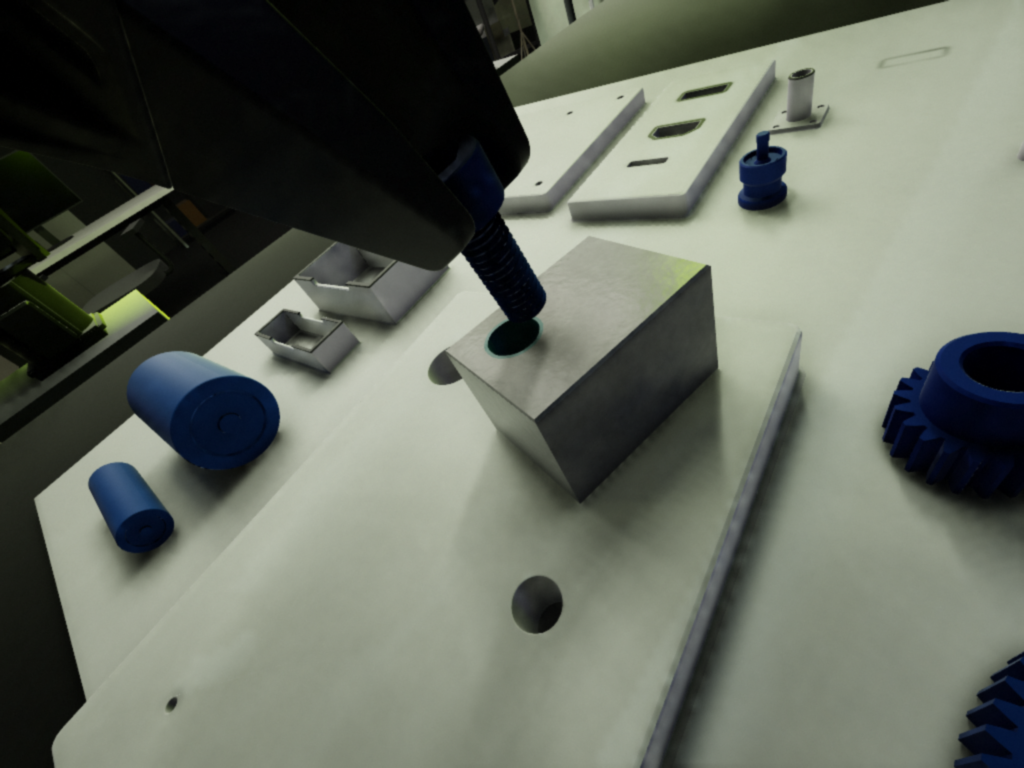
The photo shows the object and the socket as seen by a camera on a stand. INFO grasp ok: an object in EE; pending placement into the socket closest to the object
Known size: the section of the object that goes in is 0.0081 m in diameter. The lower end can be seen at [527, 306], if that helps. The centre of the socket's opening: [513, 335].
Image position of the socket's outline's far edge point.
[506, 321]

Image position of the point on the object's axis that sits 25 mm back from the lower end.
[449, 186]

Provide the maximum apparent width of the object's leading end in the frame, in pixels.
46 px

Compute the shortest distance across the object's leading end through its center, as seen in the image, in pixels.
28 px

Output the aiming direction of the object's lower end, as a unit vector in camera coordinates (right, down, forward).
[0.45, 0.54, 0.71]

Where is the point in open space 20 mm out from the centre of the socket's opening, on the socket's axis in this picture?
[467, 243]

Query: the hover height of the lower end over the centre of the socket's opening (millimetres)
4.9 mm

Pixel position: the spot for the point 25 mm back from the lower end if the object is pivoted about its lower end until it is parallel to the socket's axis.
[466, 169]

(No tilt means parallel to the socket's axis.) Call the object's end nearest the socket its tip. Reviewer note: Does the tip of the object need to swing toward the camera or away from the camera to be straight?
The tip needs to swing 4.9° toward the camera.

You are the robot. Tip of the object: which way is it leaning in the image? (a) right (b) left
a

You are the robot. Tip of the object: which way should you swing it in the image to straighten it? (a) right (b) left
b

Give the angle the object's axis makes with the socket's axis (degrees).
8.7 degrees
